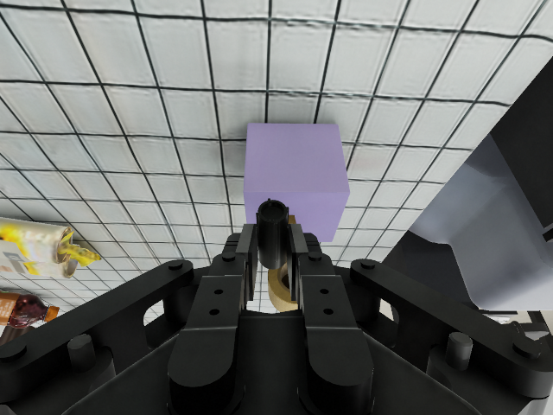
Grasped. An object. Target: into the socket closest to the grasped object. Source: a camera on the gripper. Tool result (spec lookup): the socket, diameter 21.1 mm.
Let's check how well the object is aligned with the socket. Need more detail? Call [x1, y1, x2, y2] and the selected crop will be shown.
[200, 170, 350, 320]
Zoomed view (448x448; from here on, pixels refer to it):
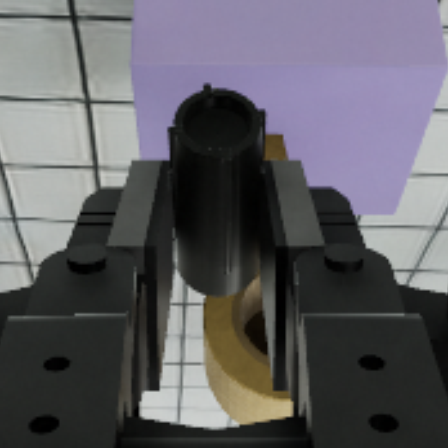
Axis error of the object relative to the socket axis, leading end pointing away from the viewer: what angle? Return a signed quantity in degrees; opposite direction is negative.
-5
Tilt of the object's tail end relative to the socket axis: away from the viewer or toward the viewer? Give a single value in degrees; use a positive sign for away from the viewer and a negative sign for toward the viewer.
5
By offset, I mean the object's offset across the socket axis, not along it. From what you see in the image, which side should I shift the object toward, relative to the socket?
The right
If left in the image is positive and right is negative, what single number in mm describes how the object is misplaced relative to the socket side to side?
+15 mm
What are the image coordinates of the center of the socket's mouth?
(290, 313)
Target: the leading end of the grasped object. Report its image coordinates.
(218, 259)
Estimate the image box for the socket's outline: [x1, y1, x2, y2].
[240, 266, 340, 362]
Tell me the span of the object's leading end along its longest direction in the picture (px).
84
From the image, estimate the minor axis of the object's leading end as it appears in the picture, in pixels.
74
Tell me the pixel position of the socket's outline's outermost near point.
(287, 362)
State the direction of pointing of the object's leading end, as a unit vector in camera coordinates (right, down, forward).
[-0.01, 0.63, 0.78]
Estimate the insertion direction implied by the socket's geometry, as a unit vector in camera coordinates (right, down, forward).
[-0.01, 0.56, 0.83]
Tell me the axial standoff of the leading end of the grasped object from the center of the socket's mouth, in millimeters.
25
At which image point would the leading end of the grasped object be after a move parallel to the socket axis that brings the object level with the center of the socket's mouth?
(218, 311)
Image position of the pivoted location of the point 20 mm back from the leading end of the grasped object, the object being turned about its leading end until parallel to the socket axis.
(218, 209)
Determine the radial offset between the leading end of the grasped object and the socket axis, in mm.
15
